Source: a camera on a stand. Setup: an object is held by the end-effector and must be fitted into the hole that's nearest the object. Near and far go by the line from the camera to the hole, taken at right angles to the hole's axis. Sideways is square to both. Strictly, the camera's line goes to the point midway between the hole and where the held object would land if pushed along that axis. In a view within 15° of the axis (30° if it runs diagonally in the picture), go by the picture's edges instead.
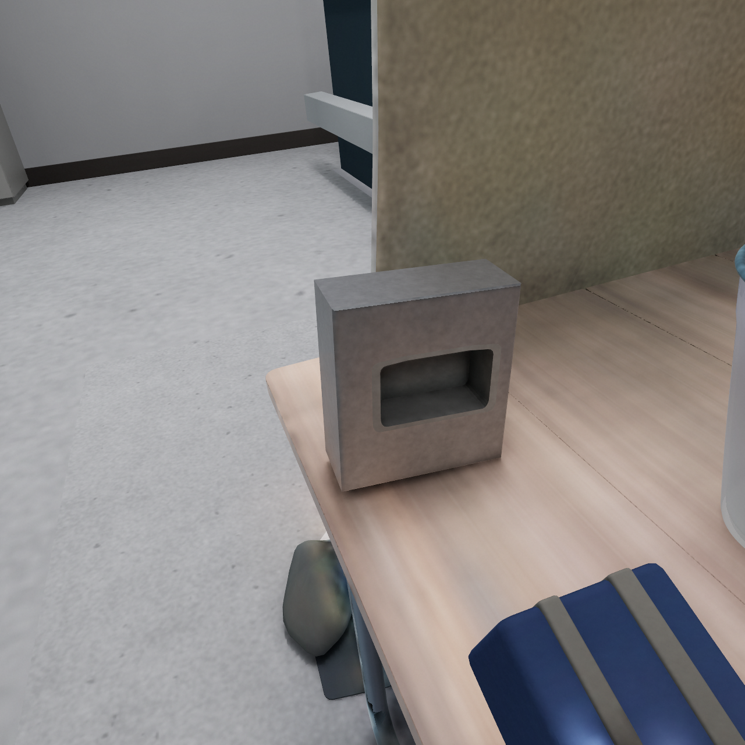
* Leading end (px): (560, 604)
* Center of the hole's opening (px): (437, 387)
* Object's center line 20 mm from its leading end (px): (600, 675)
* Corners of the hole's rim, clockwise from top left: (380, 364), (494, 346), (488, 407), (380, 428)
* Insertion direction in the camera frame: [-0.29, -0.47, 0.83]
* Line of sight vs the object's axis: 82 degrees
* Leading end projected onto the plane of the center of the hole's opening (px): (401, 376)
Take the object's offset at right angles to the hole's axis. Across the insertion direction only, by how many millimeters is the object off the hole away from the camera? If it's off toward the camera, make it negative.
-18.4 mm
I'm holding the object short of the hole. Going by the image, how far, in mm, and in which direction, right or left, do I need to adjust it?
11.1 mm, right
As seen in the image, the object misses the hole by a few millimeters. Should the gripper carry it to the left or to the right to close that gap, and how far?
To the right, 11.1 mm
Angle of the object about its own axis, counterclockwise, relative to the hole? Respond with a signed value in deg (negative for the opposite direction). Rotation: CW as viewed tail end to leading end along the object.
-5
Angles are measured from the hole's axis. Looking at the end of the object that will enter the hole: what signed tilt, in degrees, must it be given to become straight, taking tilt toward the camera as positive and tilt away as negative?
-21°
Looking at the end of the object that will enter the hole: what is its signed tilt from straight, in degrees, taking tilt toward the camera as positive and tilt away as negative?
21°
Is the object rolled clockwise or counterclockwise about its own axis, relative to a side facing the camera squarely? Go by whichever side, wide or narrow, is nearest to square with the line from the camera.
Clockwise
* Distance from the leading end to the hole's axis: 21.5 mm
